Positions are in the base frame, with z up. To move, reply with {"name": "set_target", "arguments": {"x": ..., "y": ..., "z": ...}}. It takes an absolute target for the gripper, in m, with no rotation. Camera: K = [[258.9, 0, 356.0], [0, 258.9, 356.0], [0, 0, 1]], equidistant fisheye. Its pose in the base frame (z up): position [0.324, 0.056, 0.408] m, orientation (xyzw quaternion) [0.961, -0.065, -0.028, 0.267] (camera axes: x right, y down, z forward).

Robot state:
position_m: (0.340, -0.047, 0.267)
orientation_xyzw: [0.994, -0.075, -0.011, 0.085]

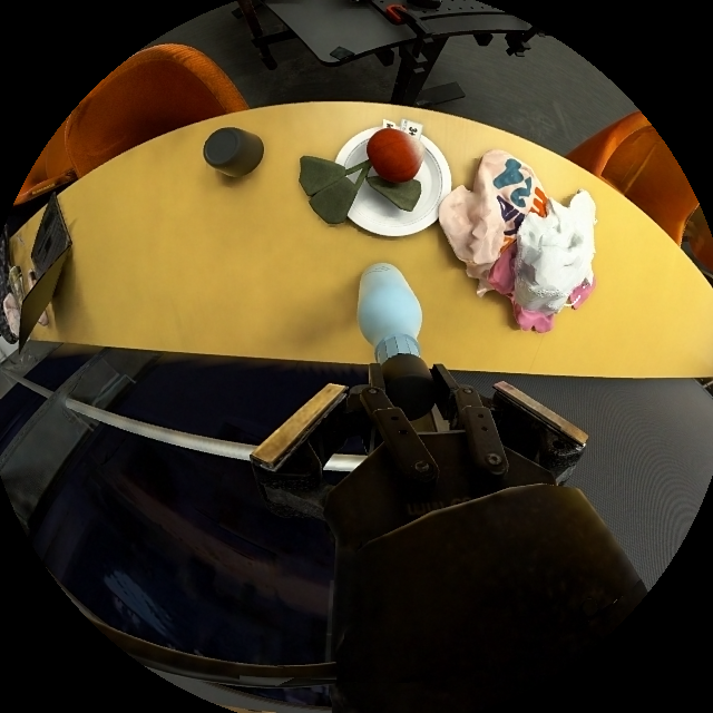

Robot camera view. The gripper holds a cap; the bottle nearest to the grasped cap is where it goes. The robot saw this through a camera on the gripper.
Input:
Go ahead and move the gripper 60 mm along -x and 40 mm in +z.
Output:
{"name": "set_target", "arguments": {"x": 0.280, "y": -0.047, "z": 0.307}}

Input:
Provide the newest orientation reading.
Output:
[0.994, -0.075, -0.011, 0.085]
